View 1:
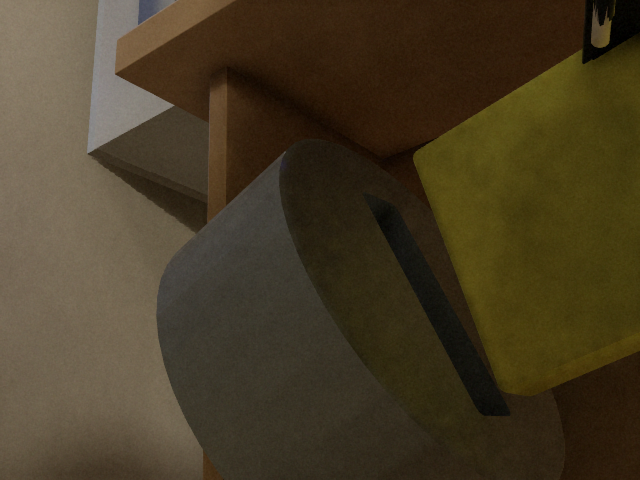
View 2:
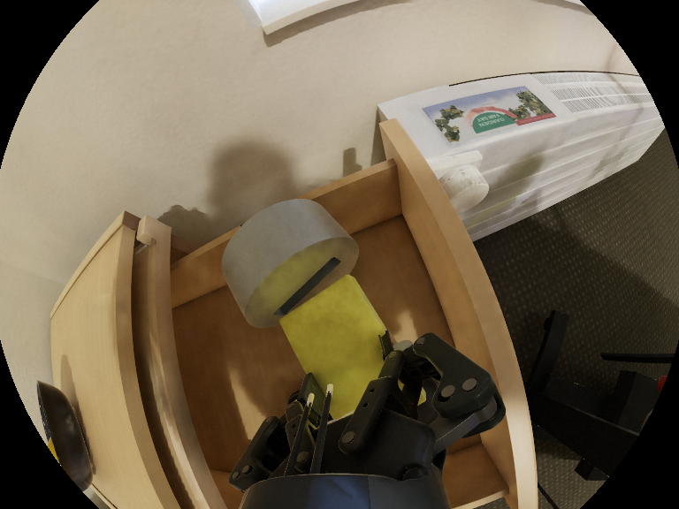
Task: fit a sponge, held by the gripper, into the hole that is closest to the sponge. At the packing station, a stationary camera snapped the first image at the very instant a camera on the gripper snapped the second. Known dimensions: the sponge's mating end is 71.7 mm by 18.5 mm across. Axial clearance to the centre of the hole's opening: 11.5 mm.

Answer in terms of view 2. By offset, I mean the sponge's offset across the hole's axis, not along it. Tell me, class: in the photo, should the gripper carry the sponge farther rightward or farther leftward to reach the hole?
It should carry it farther leftward.

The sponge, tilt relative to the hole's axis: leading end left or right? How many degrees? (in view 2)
8° right

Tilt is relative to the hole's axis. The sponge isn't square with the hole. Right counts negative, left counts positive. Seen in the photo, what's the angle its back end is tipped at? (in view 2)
8°

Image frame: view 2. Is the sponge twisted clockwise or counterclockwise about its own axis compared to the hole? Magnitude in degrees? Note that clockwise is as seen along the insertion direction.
1° clockwise

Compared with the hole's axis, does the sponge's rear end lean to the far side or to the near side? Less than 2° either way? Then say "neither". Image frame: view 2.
far side
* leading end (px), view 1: (464, 271)
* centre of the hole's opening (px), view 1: (432, 298)
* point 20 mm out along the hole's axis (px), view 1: (490, 255)
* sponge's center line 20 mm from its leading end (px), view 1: (531, 237)
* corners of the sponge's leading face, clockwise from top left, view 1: (407, 153), (437, 171), (527, 399), (498, 394)
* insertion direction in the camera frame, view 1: [-0.70, 0.59, 0.40]
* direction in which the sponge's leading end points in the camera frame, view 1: [-0.77, 0.46, 0.44]
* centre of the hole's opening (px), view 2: (306, 288)
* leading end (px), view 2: (315, 298)
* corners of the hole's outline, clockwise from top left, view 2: (272, 315), (333, 256), (341, 261), (284, 315)
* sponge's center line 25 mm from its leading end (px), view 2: (330, 325)
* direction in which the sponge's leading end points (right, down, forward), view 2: [-0.50, -0.79, 0.35]
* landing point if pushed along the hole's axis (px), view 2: (307, 288)
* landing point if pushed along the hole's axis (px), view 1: (432, 296)

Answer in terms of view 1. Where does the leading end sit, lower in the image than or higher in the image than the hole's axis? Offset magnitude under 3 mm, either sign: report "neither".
neither

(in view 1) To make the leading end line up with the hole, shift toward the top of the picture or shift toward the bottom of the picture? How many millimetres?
0.6 mm down
